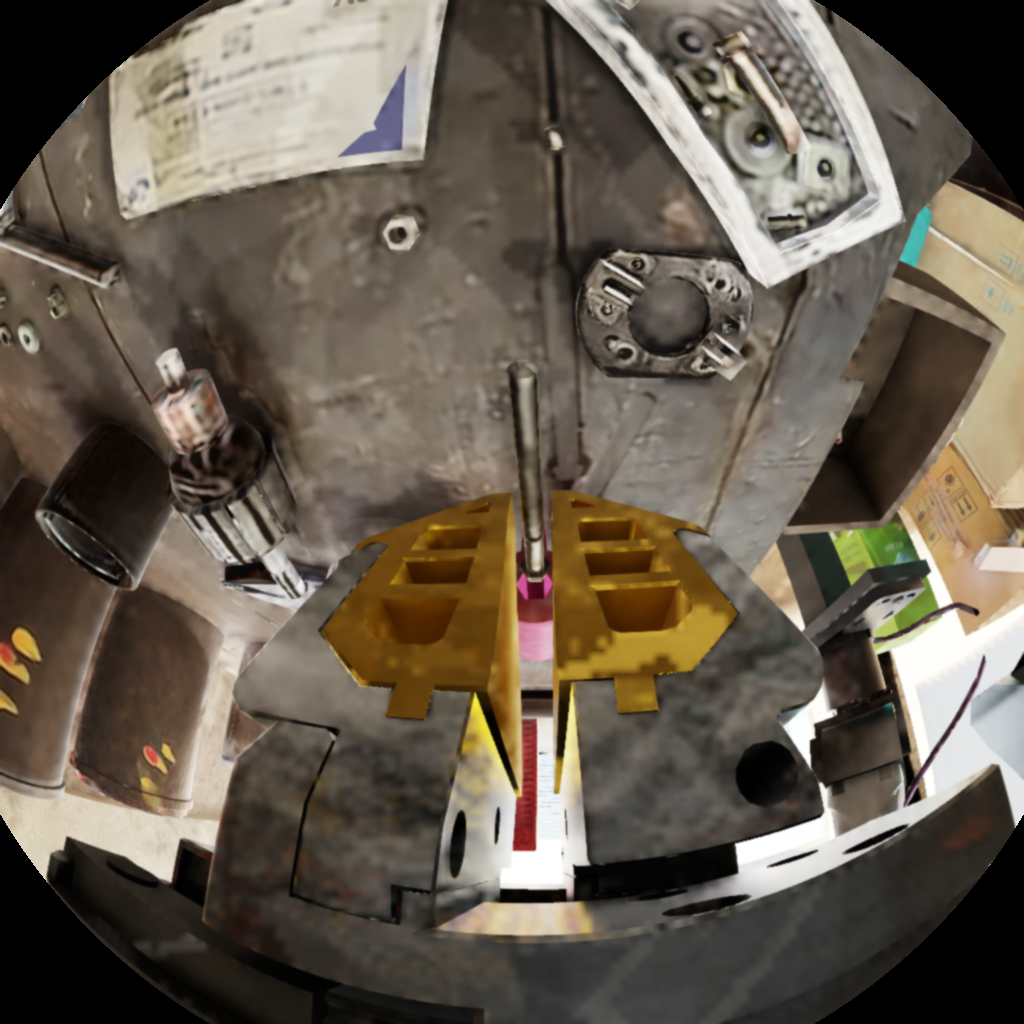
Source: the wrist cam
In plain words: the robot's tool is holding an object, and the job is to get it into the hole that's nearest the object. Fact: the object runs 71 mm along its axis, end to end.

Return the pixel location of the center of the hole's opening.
(534, 584)
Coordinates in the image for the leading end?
(535, 572)
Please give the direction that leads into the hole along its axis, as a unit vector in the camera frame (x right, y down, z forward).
[0.08, 0.63, 0.78]
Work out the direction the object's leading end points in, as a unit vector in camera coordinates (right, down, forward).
[0.08, 0.56, 0.83]
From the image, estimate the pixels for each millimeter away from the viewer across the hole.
2.9
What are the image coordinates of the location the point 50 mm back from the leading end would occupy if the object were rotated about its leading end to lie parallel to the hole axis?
(527, 439)
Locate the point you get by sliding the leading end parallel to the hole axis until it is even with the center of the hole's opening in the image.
(536, 583)
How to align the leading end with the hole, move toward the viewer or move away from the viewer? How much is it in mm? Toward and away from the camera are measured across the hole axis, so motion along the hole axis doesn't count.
0 mm
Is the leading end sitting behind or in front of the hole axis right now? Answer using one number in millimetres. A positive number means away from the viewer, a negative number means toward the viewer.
0
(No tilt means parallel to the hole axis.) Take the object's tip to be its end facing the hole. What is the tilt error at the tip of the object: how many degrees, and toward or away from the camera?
5.0° away from the camera
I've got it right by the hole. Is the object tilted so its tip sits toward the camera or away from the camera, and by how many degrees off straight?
Tip away from the camera, 5.0°
